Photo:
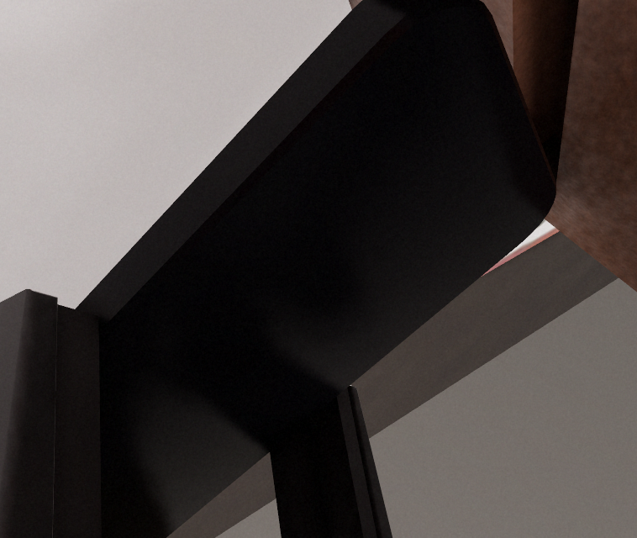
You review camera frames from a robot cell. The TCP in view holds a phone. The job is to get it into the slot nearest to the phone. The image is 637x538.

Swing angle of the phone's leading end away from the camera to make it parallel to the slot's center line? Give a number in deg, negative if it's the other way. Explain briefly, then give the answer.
If it were straight, the phone would be seen about 68° from end-on
It's seen about 77° from end-on
Its tail end leans 77 - 68 = 9° away from the camera, so its leading end points toward the camera
So: 9
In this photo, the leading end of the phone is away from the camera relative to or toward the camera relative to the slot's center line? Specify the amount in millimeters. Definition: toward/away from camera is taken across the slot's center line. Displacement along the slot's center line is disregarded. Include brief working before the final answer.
Leading end at (515, 105), slot at (539, 82)
Gap along the axis ≈ 6.1 mm
Pushed straight in, it lands at (544, 79)
Its miss has a component of 5.9 px toward the camera
Scale that way ≈ 2.97 px/mm
Offset = 5.9 / 2.97 = 2.0 mm
So: Toward, 2.0 mm
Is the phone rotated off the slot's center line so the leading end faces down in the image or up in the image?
Up
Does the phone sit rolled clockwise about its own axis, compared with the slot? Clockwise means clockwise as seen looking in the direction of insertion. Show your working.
Across its leading end, its midline runs from (495, 91) to (536, 120)
Matched to the slot, that would run from (494, 89) to (536, 121)
So it's rolled about 5° counterclockwise
So: No
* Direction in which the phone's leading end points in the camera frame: [0.69, -0.67, -0.28]
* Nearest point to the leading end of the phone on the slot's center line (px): (510, 107)
